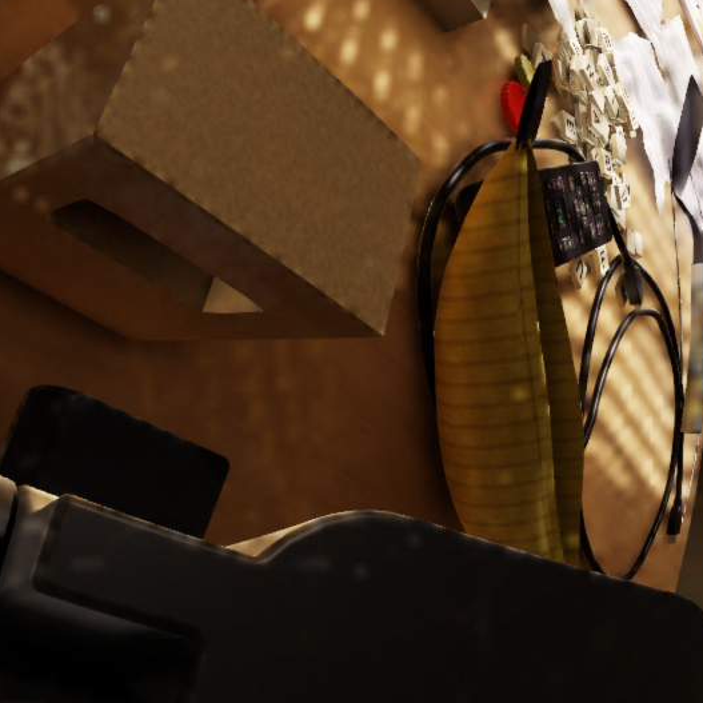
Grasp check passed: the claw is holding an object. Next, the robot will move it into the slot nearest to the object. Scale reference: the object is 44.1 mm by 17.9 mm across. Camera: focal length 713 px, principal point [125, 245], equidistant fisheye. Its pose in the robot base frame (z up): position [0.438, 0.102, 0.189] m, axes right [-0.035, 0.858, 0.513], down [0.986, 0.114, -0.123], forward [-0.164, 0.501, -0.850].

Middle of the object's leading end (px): [135, 420]
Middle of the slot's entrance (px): [154, 263]
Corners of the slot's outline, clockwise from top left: [37, 214], [89, 197], [268, 311], [204, 314]
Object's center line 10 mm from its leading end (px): [116, 468]
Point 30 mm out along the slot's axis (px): [103, 397]
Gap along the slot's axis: 32.1 mm
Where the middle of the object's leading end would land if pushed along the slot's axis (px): [188, 275]
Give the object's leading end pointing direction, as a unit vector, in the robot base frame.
[-0.93, 0.36, 0.05]
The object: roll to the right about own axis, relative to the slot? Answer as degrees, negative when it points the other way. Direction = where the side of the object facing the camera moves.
7
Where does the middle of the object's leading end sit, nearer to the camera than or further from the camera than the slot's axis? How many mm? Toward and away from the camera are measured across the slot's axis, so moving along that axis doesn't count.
0.6 mm nearer
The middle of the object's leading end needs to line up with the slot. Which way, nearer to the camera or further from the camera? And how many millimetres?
0.6 mm further
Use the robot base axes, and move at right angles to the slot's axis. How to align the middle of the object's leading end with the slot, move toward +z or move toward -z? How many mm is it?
4.3 mm -z
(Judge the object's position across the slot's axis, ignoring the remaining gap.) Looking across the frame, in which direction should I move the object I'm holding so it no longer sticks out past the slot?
To the left.
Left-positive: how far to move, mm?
7.5 mm
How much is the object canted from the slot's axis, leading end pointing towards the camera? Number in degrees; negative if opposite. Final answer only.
3
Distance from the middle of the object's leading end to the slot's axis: 7.5 mm
